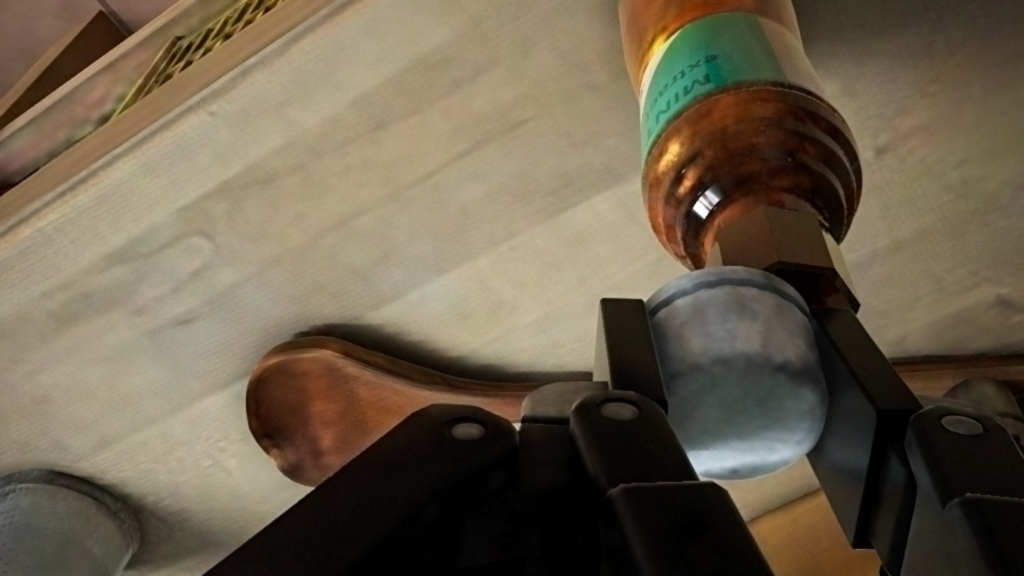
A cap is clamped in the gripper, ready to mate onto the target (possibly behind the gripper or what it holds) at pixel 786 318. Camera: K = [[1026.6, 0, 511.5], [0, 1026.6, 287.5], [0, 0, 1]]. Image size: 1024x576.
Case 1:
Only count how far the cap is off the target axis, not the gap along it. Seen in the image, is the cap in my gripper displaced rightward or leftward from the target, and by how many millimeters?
Leftward, 11.1 mm
